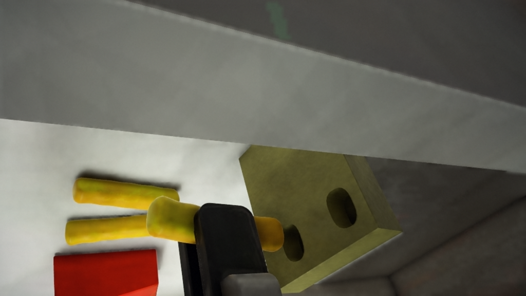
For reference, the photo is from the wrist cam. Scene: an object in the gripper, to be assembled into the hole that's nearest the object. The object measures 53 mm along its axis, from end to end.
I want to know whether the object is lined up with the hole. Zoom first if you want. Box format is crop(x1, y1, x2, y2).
crop(180, 96, 380, 296)
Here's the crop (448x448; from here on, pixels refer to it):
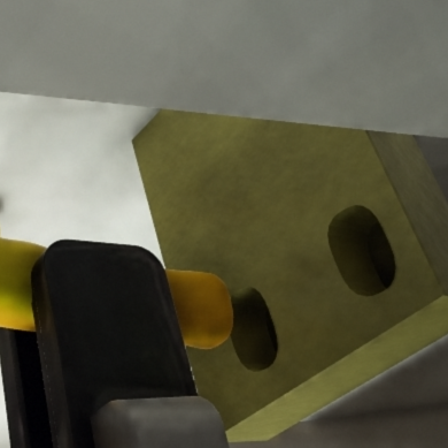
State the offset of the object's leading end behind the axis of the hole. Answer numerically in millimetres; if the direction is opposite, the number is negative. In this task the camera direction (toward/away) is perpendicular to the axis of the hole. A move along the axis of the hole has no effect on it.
-4
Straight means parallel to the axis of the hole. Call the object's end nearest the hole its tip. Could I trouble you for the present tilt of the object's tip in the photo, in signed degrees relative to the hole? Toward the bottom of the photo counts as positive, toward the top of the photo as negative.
+4°
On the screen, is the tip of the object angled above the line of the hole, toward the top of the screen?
No
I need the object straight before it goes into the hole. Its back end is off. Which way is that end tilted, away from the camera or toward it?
Away from the camera.
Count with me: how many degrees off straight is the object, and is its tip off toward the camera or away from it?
6 degrees, toward the camera.
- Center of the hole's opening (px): (250, 328)
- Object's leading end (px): (222, 311)
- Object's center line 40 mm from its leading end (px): (18, 277)
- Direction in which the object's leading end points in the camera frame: [0.82, 0.25, 0.51]
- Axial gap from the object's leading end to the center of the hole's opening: 11 mm
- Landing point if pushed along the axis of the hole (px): (264, 315)
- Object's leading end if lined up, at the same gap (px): (208, 325)
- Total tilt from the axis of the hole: 7°
